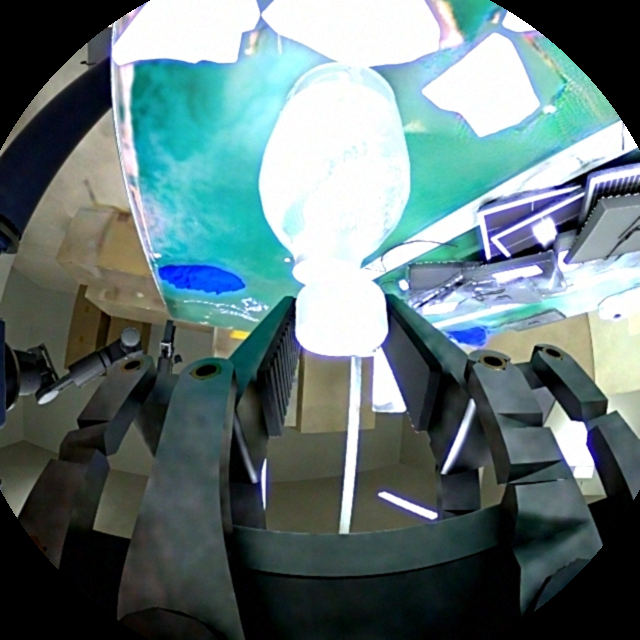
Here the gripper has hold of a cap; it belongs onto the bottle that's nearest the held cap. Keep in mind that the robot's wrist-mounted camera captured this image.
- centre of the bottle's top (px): [326, 274]
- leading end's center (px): [340, 301]
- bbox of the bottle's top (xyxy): [293, 258, 359, 287]
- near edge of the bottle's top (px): [326, 258]
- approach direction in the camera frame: [0.05, -0.96, 0.26]
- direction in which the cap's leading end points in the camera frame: [0.00, -0.88, 0.48]
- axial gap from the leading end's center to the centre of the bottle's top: 14.7 mm
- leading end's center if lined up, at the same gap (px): [325, 305]
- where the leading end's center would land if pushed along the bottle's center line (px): [341, 269]

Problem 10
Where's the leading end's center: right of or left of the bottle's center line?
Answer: right

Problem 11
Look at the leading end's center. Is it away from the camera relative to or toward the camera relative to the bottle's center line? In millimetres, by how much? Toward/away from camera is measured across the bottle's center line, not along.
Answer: 6.0 mm toward

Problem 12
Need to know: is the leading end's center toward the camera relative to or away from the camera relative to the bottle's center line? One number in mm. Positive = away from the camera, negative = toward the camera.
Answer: -6.0

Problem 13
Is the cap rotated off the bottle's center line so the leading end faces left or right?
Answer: left

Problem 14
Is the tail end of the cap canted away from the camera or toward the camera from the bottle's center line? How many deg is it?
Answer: 13 degrees toward
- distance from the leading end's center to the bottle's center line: 8.7 mm
